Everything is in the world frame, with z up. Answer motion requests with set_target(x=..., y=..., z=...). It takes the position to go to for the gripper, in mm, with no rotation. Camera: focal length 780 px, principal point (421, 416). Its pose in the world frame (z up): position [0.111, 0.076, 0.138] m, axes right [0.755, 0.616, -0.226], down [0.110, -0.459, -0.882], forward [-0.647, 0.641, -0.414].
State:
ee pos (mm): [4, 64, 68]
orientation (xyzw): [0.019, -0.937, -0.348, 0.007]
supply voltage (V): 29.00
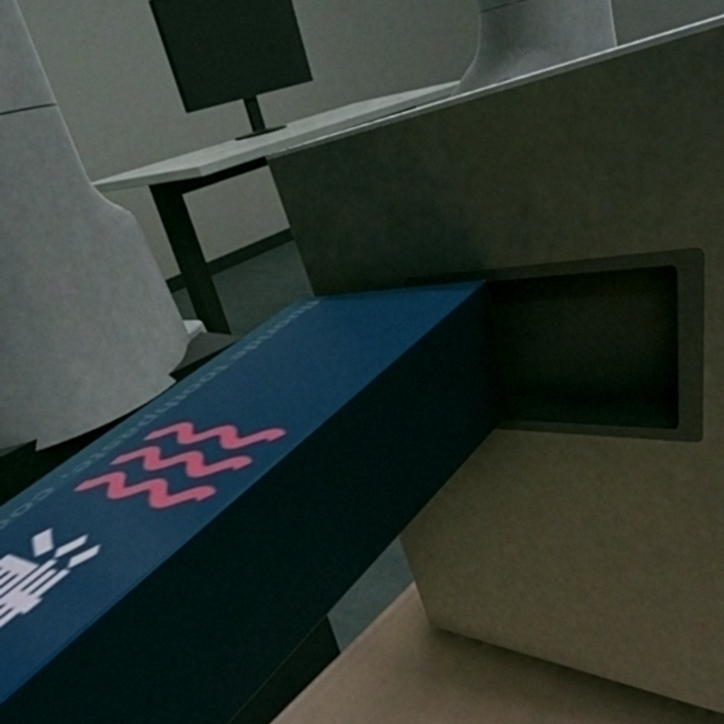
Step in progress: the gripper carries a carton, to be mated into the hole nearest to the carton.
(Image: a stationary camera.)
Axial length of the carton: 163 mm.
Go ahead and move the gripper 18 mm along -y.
set_target(x=4, y=46, z=68)
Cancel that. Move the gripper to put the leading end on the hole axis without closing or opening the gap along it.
set_target(x=36, y=64, z=68)
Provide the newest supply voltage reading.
29.00 V
